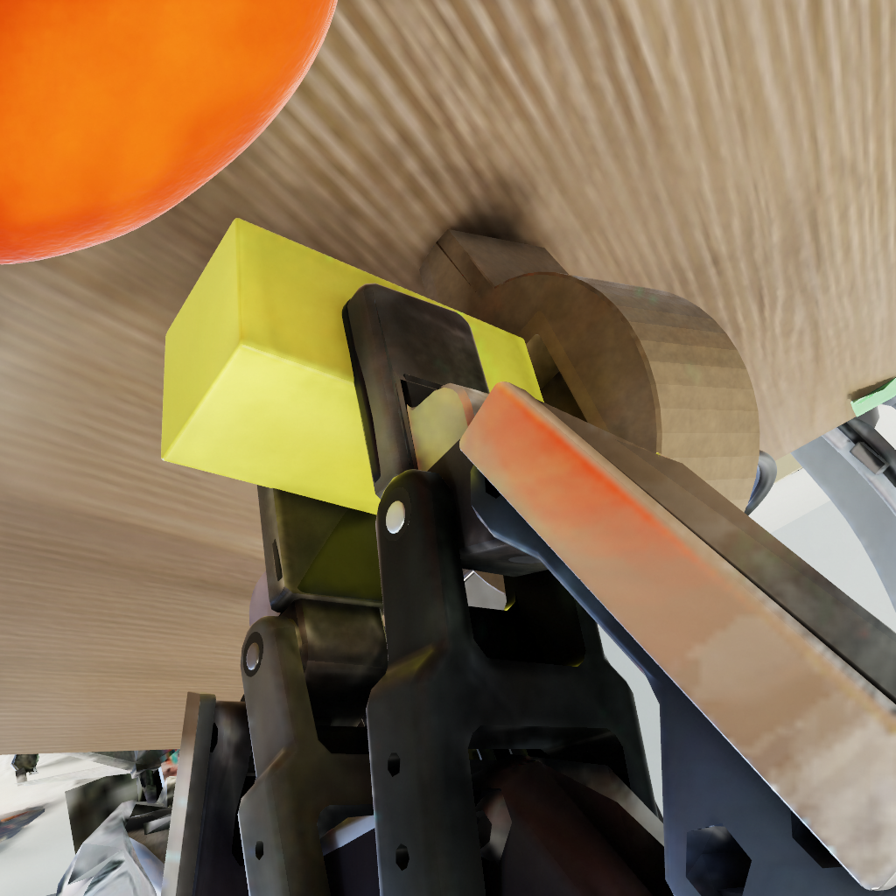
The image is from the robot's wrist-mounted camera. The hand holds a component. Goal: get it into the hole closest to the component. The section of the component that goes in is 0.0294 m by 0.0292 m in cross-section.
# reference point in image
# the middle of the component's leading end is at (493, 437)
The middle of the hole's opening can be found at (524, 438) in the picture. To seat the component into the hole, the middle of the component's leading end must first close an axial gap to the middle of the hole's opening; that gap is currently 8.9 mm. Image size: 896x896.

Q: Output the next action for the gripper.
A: Swing the component's back end 15° down in the image and 5° toward the camera, pivoting on its leading end. Shift the component 0.6 mm away from the camera. Then push it straight in.
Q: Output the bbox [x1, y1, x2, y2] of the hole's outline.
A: [456, 330, 606, 543]
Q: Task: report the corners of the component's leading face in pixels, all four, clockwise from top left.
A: (524, 335), (561, 453), (462, 540), (438, 424)
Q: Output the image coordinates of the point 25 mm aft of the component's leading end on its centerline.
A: (385, 401)
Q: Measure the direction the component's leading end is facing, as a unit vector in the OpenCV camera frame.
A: [0.80, 0.25, 0.54]
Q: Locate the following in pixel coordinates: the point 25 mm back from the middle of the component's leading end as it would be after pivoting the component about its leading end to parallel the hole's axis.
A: (387, 437)
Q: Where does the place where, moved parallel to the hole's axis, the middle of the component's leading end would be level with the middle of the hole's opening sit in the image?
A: (526, 437)
